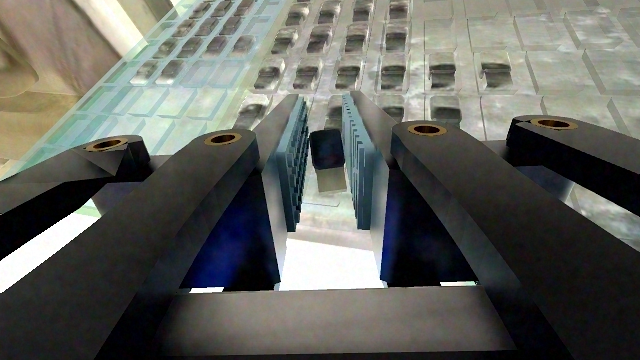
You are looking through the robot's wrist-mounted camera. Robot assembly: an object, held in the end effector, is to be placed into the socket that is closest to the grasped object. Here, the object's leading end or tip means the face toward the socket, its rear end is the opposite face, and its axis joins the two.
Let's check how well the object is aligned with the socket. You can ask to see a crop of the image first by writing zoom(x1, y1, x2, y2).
zoom(270, 110, 400, 240)
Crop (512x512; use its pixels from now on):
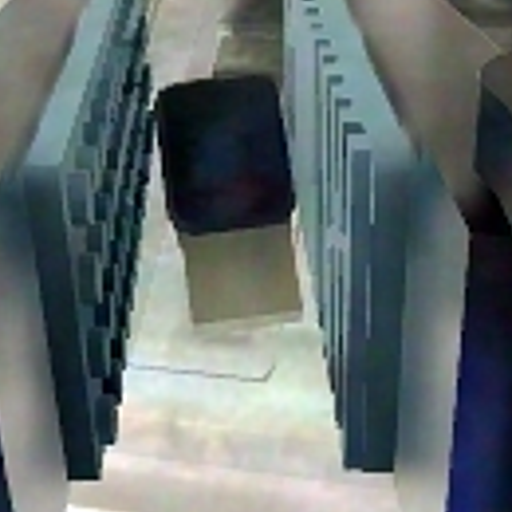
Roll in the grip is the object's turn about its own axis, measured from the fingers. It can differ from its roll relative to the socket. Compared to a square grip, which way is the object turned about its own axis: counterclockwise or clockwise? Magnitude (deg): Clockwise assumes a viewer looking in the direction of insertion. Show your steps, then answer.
Across its leading end, its midline runs from (169, 221) to (292, 204)
Square in the fingers, that would run from (169, 216) to (292, 210)
So it's rolled about 6° counterclockwise
Answer: 6 deg counterclockwise
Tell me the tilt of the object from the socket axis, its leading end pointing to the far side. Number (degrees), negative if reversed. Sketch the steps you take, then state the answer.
If it were straight, the object would be seen about 37° from end-on
It's seen about 22° from end-on
Its rear end leans 37 - 22 = 15° to the near side, so its leading end points to the far side
Answer: 15
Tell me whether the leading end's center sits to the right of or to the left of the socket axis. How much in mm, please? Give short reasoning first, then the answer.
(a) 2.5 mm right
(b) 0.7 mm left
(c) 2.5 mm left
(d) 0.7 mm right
Leading end at (230, 213), socket at (216, 244)
Gap along the axis ≈ 6.0 mm
Pushed straight in, it lands at (237, 242)
Its miss has a component of 20.9 px right
Scale that way ≈ 8.24 px/mm
Offset = 20.9 / 8.24 = 2.5 mm
Answer: a
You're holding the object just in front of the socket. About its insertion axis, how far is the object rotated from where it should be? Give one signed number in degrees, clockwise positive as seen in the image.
-17°
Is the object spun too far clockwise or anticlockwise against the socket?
anticlockwise
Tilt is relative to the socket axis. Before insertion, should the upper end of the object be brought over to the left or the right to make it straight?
left
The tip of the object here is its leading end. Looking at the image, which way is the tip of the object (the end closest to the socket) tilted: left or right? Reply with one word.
left
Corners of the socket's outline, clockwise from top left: (169, 131), (316, 139), (272, 379), (105, 360)
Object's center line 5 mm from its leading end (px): (229, 196)
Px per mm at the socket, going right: 8.2
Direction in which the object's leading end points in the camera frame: [0.06, 0.32, 0.95]
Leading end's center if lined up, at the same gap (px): (209, 215)
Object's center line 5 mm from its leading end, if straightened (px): (225, 187)
